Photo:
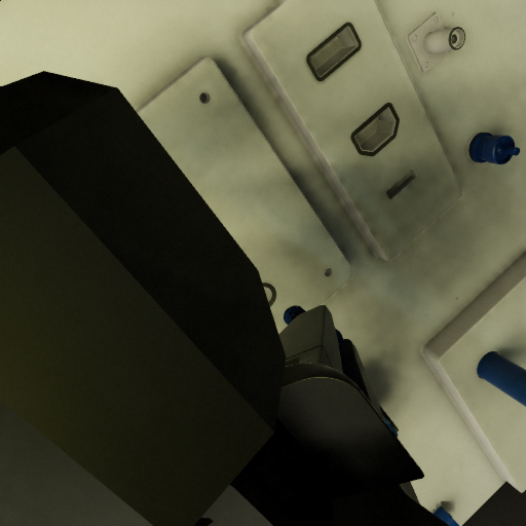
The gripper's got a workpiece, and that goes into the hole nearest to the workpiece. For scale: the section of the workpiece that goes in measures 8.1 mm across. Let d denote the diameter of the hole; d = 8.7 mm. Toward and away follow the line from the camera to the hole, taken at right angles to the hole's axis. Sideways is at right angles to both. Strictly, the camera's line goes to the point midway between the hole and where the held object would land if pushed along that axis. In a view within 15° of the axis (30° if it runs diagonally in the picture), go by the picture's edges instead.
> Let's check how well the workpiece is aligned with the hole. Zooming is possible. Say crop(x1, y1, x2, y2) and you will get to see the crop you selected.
crop(230, 220, 340, 330)
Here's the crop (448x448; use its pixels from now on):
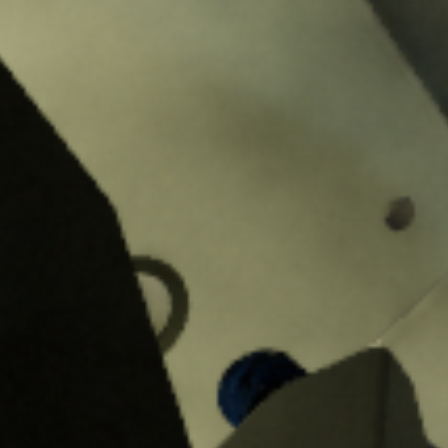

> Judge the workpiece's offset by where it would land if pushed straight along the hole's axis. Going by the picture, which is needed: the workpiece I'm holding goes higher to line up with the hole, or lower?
lower

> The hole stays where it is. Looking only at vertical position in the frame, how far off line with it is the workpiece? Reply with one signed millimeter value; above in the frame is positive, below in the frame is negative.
+3 mm
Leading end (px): (258, 388)
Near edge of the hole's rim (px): (106, 288)
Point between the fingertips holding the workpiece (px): (371, 439)
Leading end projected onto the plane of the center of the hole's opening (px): (139, 279)
